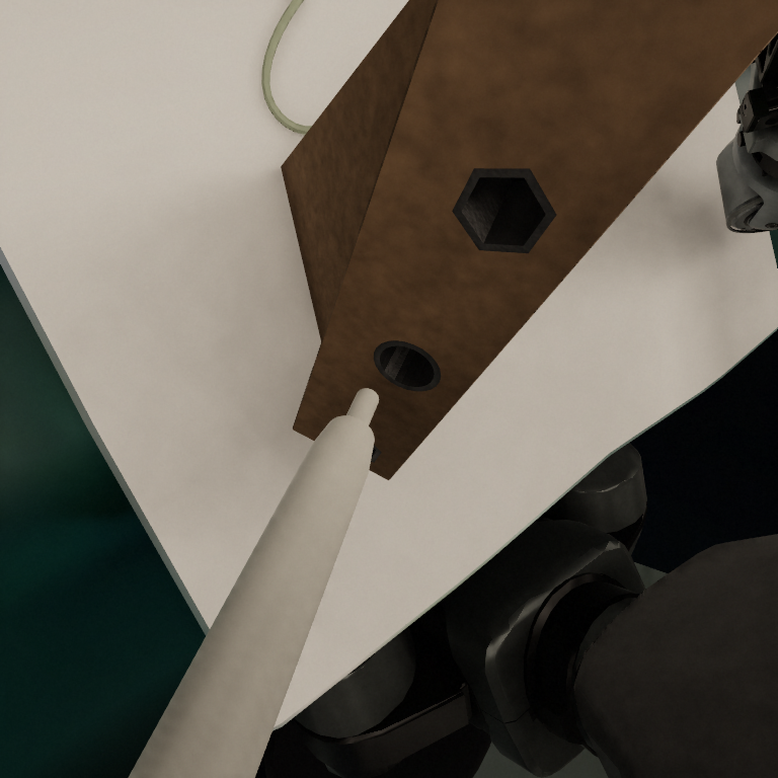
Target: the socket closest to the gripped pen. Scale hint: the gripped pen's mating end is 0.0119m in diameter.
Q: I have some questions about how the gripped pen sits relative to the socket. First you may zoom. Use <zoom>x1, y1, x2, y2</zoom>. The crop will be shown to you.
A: <zoom>180, 280, 530, 630</zoom>
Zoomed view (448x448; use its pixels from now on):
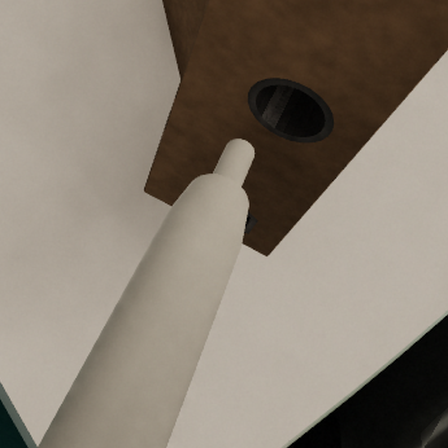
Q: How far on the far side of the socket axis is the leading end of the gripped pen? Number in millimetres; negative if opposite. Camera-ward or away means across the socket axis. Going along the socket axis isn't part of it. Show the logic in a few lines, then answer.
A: Leading end at (240, 151), socket at (290, 111)
Gap along the axis ≈ 16.0 mm
Pushed straight in, it lands at (273, 88)
Its miss has a component of 13.6 px to the near side
Scale that way ≈ 3.28 px/mm
Offset = 13.6 / 3.28 = 4.1 mm
=> -4.1
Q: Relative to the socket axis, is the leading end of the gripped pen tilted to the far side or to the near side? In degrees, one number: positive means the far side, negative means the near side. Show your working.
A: If it were straight, the gripped pen would be seen about 57° from end-on
It's seen about 37° from end-on
Its rear end leans 57 - 37 = 20° to the near side, so its leading end points to the far side
=> +20
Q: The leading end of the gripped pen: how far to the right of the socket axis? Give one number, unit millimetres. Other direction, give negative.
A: -4.8
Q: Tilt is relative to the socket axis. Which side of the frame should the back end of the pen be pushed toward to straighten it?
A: Left
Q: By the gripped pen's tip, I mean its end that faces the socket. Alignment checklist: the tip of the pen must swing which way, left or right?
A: right
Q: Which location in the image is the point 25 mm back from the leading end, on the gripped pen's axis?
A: (196, 246)
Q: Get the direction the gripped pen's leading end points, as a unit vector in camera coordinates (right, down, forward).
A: [0.22, -0.53, 0.82]
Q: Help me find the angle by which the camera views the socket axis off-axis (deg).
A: 52
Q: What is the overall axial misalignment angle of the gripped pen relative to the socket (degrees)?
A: 21
